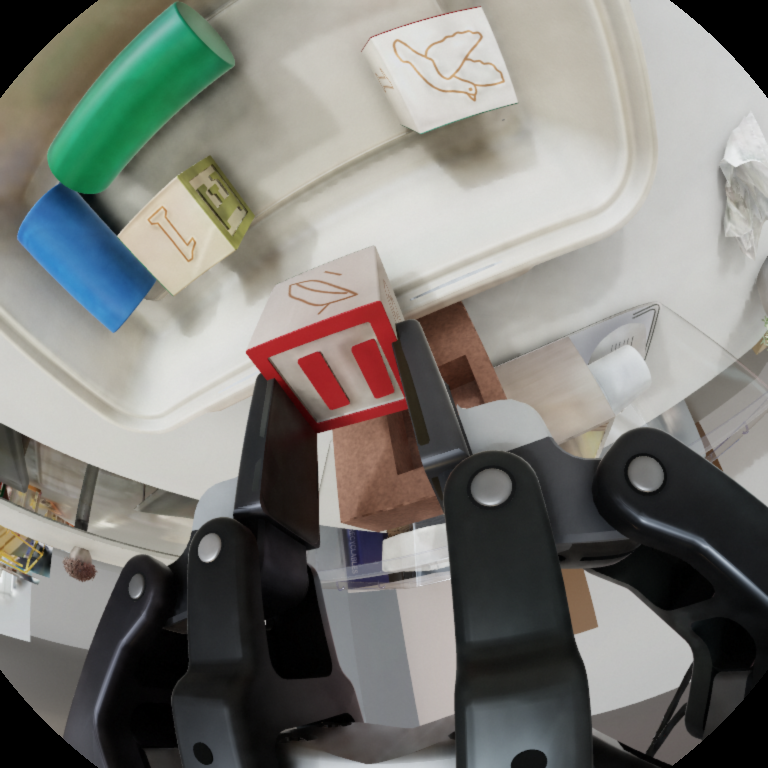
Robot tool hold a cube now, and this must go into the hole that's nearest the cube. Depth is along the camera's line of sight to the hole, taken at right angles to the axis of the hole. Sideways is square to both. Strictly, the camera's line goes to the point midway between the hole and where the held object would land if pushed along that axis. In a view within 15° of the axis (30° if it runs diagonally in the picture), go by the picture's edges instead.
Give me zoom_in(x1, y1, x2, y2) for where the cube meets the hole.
zoom_in(230, 200, 640, 610)
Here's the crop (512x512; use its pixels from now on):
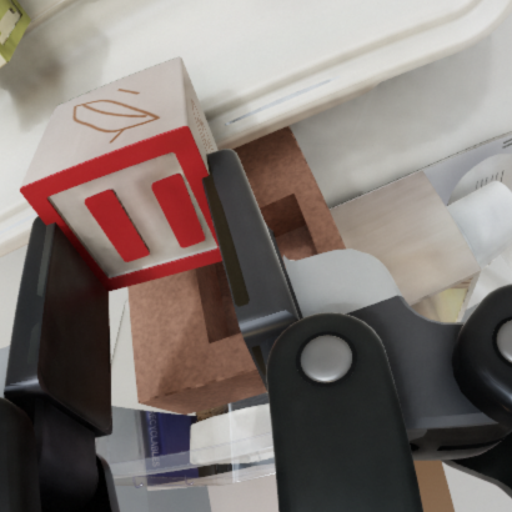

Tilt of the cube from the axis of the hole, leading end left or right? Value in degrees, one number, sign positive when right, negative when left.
-13

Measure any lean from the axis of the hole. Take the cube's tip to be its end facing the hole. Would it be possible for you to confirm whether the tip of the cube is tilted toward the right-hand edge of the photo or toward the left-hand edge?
It is tilted toward the left-hand edge.

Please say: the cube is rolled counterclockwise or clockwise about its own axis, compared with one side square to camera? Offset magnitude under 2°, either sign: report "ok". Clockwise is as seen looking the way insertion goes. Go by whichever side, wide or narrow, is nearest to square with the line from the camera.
clockwise

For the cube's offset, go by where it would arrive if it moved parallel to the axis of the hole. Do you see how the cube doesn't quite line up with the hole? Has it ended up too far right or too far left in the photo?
It's ended up too far left.

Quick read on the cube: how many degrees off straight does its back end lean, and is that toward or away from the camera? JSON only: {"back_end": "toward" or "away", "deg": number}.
{"back_end": "away", "deg": 5}

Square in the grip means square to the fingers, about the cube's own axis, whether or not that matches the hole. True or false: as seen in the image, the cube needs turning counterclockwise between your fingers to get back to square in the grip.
True

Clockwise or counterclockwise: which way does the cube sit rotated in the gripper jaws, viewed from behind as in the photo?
Clockwise

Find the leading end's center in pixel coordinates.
(167, 224)

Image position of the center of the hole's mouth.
(254, 265)

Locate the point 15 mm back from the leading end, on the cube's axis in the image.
(139, 173)

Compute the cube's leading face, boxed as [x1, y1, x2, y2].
[101, 165, 241, 293]

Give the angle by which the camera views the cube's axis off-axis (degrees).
50

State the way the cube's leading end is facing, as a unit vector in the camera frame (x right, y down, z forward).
[0.33, 0.67, 0.67]

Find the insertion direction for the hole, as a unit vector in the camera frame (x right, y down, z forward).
[0.47, 0.48, 0.74]

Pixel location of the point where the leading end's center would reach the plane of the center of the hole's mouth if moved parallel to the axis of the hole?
(225, 279)

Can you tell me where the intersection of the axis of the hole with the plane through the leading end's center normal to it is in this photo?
(203, 204)
